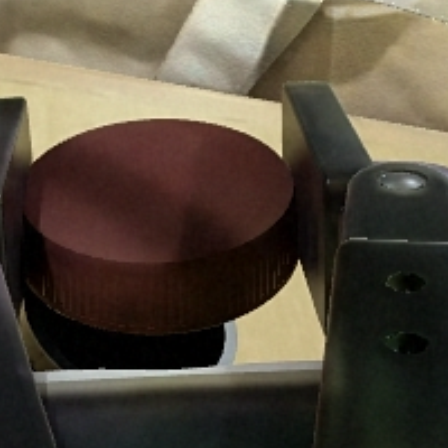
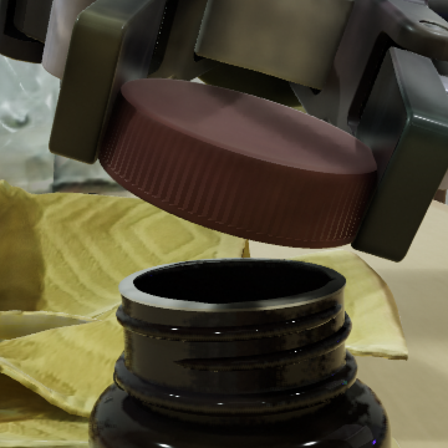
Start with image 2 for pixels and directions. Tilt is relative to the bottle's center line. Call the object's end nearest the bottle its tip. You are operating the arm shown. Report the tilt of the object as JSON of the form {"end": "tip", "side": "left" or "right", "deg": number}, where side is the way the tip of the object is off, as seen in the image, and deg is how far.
{"end": "tip", "side": "left", "deg": 19}
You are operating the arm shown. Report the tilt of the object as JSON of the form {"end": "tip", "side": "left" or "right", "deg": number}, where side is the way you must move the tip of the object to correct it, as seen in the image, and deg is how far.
{"end": "tip", "side": "right", "deg": 19}
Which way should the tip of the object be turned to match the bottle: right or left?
Right
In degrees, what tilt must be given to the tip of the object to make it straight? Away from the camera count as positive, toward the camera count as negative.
-12°
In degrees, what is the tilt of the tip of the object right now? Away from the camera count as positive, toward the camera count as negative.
+12°
